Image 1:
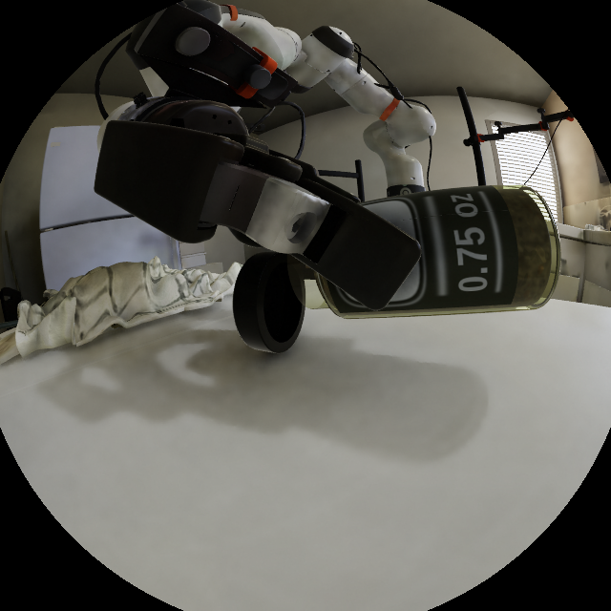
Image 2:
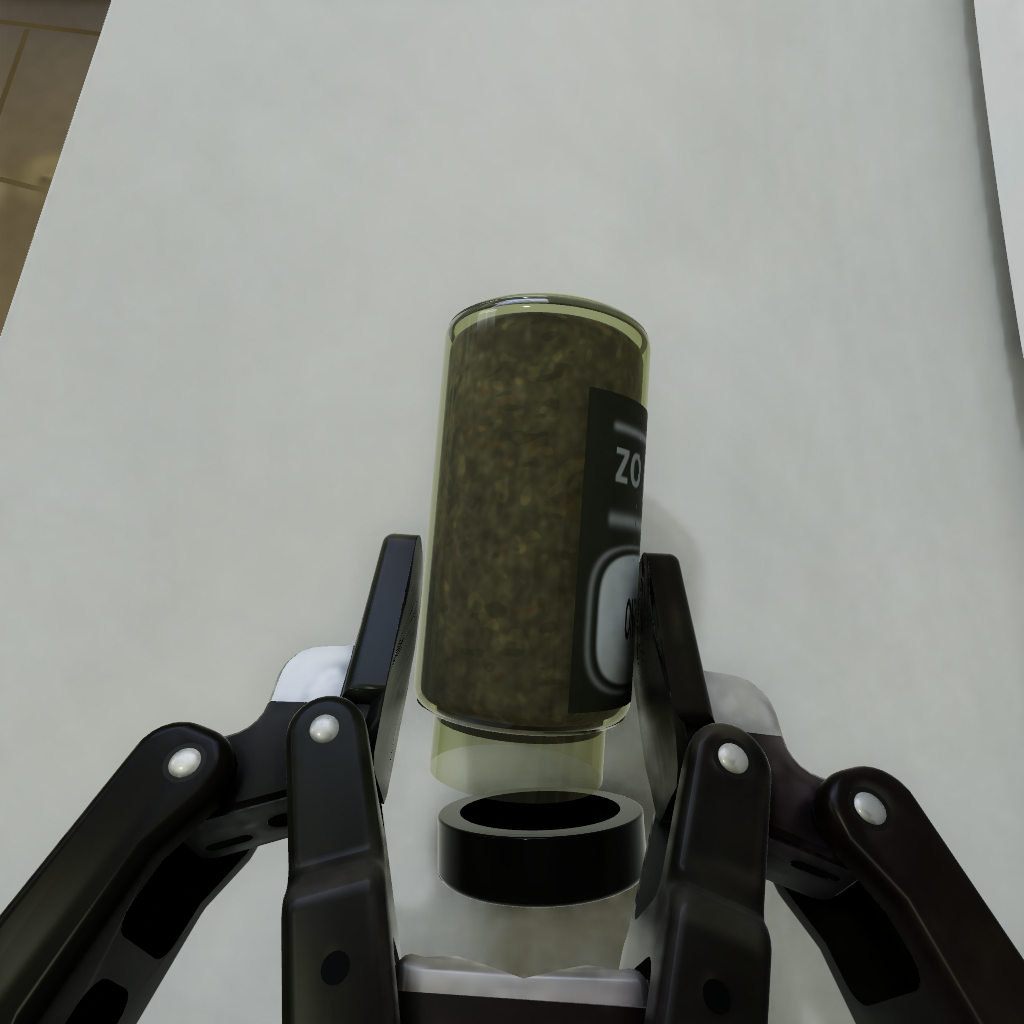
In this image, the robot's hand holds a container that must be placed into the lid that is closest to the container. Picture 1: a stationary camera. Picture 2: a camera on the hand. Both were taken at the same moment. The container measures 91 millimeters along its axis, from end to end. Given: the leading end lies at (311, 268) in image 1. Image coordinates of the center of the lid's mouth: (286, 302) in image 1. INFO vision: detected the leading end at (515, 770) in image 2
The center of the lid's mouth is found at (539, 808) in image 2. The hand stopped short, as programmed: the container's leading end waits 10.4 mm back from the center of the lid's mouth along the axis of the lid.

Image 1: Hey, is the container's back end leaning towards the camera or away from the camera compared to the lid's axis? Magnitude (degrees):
8° towards
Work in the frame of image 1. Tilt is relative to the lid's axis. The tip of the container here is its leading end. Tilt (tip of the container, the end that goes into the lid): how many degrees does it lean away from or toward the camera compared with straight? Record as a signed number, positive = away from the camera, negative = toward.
8°
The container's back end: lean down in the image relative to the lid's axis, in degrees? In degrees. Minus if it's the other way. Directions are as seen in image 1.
-7
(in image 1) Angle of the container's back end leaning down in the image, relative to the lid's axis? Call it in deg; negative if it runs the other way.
-7
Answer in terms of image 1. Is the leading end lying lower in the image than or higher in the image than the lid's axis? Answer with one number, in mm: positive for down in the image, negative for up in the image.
-14.8
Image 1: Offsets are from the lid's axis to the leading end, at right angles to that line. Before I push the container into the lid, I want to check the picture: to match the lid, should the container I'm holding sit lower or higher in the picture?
lower
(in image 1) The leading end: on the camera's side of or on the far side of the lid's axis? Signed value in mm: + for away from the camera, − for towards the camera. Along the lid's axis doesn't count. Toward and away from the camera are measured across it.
2.3
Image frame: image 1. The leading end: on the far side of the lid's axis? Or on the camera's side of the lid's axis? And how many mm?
2.3 mm to the far side
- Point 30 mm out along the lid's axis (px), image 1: (354, 306)
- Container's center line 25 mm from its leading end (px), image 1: (368, 260)
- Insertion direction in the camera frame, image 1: [-0.92, -0.05, 0.39]
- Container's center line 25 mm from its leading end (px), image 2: (524, 644)
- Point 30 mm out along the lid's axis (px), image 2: (534, 667)
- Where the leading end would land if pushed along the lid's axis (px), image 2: (517, 826)
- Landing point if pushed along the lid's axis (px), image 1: (289, 268)
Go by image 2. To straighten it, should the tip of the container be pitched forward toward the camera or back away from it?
The tip should be pitched forward toward the camera.
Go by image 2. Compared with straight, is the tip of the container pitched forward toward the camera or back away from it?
The tip is pitched back away from the camera.
